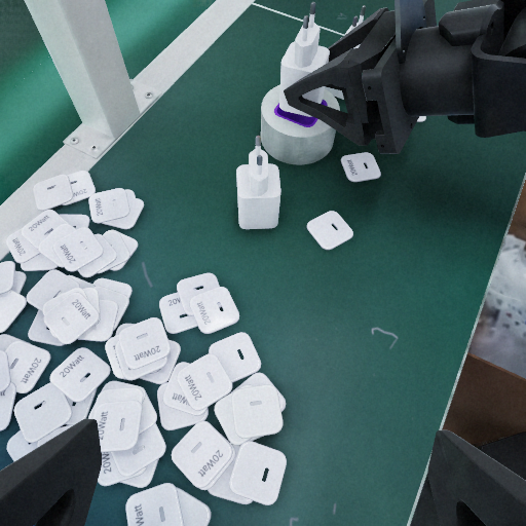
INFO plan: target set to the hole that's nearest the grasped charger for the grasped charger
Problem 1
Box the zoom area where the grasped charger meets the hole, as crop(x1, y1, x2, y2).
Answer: crop(170, 0, 380, 210)
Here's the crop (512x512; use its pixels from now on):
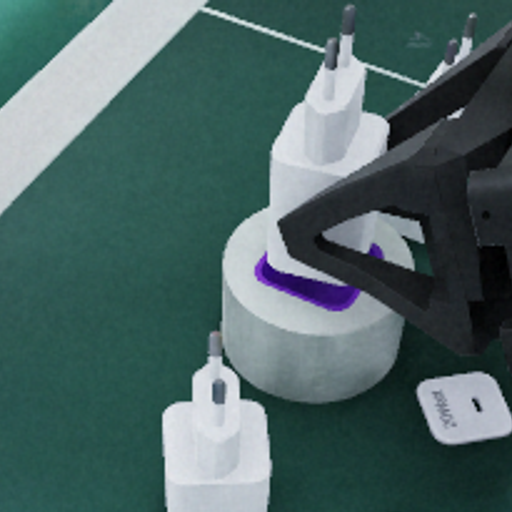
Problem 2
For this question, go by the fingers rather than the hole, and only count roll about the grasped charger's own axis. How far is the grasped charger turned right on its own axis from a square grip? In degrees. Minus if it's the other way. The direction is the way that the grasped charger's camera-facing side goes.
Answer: 10
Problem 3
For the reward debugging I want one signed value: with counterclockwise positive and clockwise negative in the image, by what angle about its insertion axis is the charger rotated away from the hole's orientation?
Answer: 9°
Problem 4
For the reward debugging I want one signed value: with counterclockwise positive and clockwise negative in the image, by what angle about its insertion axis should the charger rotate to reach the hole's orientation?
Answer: -9°
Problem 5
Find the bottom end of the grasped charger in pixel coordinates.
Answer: (321, 248)
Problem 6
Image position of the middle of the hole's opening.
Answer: (319, 263)
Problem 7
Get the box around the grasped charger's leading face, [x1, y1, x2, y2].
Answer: [262, 209, 377, 290]
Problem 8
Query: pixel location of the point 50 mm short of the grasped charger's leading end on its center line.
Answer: (332, 118)
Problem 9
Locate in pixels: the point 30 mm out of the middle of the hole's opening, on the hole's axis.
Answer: (327, 192)
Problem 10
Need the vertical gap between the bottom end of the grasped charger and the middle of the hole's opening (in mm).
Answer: 6.8 mm
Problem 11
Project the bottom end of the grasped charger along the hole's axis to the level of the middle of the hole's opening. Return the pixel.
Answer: (319, 263)
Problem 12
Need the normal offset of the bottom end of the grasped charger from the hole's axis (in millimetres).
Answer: 0.4 mm
